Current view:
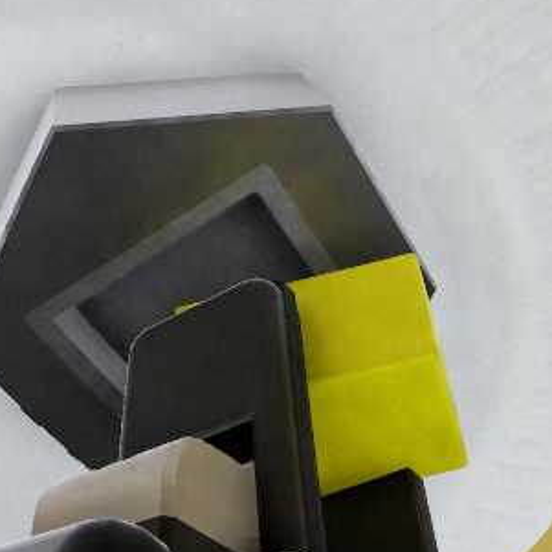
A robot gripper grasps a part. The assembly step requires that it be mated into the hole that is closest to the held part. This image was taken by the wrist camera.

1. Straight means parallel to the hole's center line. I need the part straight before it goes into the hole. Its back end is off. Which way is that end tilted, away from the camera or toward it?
Away from the camera.
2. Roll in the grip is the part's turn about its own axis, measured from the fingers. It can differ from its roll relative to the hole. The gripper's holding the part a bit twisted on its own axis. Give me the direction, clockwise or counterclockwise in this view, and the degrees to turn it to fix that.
Counterclockwise, 15°
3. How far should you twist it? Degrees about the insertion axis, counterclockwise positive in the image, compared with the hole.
+11
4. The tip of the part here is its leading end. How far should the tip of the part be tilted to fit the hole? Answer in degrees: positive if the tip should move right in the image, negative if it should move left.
-16°
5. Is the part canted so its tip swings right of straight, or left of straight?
Right
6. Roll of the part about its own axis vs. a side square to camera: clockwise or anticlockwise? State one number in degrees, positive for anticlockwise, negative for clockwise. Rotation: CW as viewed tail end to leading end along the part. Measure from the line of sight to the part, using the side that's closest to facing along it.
+13
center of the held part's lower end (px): [319, 342]
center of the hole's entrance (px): [206, 324]
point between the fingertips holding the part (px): [275, 378]
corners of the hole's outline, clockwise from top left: [51, 319], [255, 189], [349, 324], [165, 436]
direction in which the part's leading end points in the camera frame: [-0.06, -0.52, 0.85]
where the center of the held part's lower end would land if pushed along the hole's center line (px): [298, 302]
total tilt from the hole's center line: 18 deg
